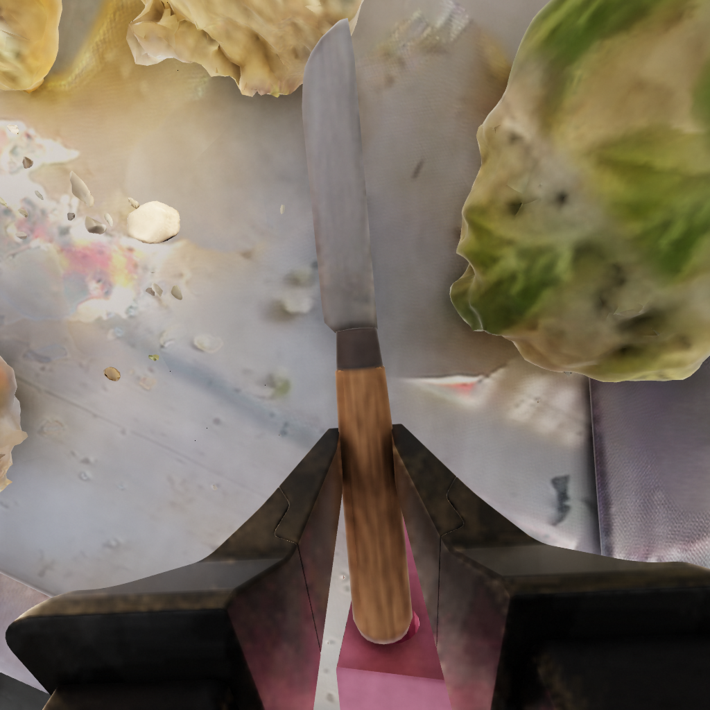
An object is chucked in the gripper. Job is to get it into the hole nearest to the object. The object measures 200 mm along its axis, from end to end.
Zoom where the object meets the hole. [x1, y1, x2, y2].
[250, 420, 540, 710]
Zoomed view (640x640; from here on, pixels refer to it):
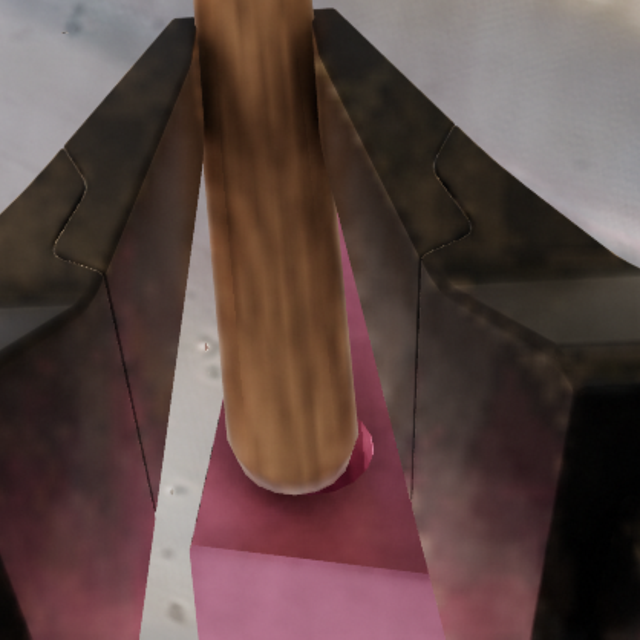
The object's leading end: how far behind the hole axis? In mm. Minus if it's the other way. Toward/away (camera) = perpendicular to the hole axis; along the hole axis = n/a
-5.0
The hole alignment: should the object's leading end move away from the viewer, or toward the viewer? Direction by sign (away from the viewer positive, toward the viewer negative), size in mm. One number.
+5.0
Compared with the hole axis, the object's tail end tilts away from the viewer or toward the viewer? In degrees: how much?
1° toward
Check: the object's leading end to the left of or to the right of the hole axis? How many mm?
2.3 mm left
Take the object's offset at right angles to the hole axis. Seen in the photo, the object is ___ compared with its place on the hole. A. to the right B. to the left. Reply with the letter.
B
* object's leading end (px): (295, 458)
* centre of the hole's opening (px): (307, 445)
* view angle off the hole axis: 44°
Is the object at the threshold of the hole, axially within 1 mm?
no
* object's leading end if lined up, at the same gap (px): (306, 429)
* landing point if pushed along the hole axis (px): (296, 474)
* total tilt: 1°
